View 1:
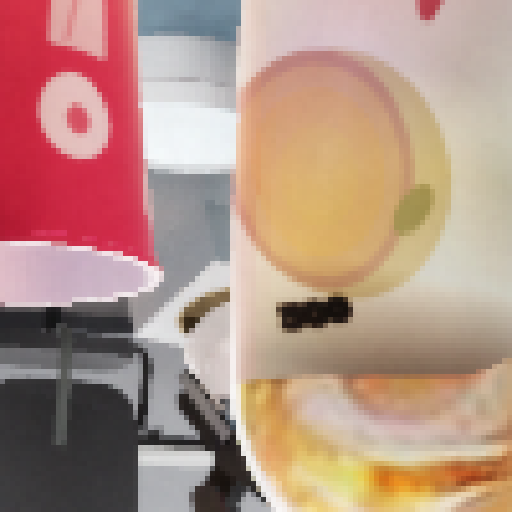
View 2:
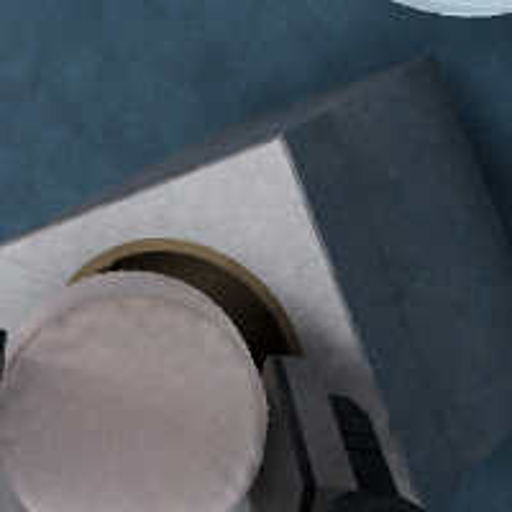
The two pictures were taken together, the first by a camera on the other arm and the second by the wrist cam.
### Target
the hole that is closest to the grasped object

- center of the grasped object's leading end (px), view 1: (224, 337)
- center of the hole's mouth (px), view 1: (227, 315)
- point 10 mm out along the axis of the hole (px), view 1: (231, 335)
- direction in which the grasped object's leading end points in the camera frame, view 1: [-0.57, -0.65, 0.50]
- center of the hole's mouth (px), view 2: (169, 374)
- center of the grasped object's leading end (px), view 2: (127, 394)
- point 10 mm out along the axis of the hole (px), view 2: (147, 394)
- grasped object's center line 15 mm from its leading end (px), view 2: (130, 426)
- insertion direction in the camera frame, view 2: [0.38, -0.29, 0.88]
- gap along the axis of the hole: 9.2 mm
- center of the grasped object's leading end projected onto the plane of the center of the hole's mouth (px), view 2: (148, 375)
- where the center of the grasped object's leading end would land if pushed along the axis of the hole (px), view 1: (220, 318)
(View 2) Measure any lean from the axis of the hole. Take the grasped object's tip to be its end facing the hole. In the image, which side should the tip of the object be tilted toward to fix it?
Right
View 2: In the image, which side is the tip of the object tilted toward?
Left
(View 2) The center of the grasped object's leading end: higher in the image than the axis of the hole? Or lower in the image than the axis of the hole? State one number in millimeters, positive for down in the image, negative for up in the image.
+0.6
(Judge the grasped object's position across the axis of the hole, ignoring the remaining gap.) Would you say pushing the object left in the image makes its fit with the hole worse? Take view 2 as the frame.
Yes
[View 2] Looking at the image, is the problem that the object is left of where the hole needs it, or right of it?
It's left of it.
